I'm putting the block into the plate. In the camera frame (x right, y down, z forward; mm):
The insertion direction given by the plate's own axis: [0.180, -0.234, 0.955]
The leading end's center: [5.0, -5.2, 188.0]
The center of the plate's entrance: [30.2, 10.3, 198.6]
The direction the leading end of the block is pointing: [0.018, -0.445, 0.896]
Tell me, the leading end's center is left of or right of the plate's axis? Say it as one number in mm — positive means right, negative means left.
-23.6
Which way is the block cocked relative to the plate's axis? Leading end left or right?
Left
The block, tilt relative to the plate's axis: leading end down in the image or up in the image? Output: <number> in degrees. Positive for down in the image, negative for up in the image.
-13
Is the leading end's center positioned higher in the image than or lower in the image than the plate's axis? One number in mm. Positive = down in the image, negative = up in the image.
-17.6
